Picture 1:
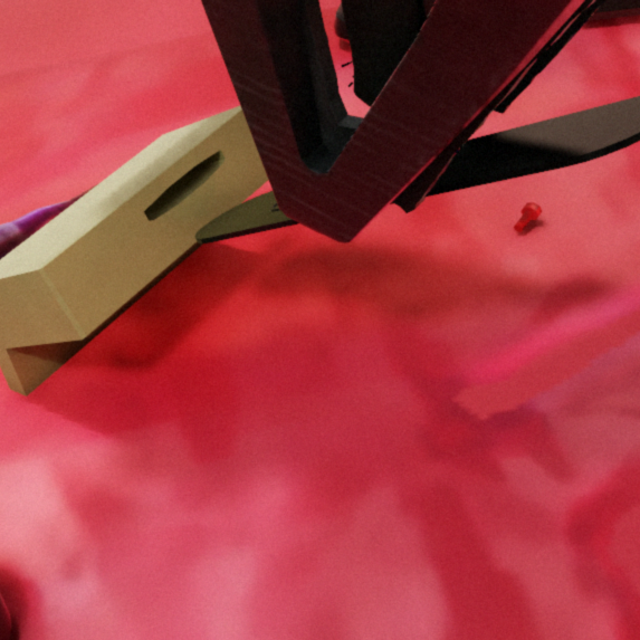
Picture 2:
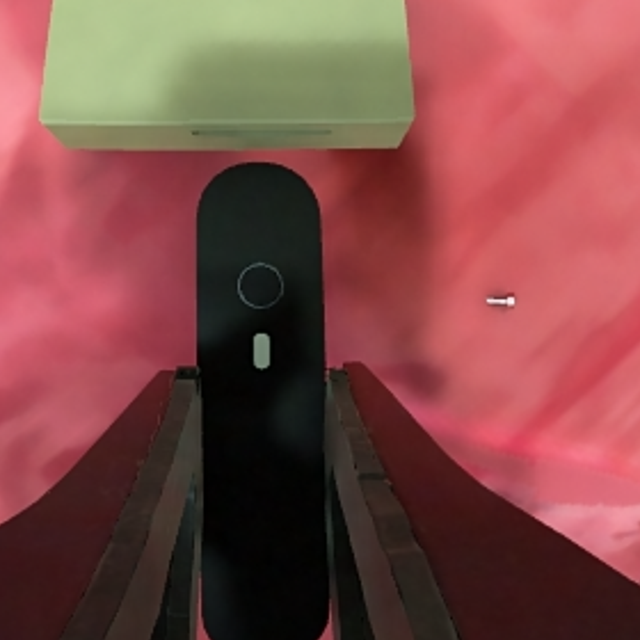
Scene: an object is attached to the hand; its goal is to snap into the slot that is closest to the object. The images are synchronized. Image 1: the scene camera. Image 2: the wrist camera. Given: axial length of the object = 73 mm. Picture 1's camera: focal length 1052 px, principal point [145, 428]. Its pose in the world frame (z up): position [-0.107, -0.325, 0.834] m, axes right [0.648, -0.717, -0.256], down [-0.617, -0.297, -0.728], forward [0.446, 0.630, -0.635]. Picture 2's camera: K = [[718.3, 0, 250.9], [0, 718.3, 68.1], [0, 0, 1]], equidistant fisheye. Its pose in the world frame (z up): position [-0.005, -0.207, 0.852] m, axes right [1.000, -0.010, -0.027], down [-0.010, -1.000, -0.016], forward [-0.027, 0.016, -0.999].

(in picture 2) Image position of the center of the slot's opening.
[261, 133]
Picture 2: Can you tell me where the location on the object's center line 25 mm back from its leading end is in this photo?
[261, 338]
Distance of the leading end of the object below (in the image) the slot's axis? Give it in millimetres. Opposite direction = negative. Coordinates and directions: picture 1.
+7
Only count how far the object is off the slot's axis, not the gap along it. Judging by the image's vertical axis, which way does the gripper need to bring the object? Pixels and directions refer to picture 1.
Up
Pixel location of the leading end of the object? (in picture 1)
[213, 223]
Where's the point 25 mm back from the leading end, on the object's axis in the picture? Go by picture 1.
[329, 195]
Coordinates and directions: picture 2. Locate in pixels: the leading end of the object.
[257, 162]
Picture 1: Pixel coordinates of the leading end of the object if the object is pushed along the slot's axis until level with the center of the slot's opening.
[204, 225]
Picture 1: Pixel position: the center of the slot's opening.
[186, 185]
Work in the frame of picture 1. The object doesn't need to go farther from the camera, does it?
No, it doesn't.
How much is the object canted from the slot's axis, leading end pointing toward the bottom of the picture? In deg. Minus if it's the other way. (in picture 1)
0
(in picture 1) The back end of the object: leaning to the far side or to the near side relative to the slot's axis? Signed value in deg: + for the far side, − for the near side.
+1
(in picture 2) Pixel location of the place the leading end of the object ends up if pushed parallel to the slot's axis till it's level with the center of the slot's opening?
[257, 147]
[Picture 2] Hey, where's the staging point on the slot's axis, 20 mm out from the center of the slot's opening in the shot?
[262, 281]
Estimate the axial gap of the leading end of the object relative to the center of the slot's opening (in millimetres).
2
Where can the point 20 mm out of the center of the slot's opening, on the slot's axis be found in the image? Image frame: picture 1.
[271, 159]
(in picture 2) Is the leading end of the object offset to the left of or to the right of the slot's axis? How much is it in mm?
1 mm left
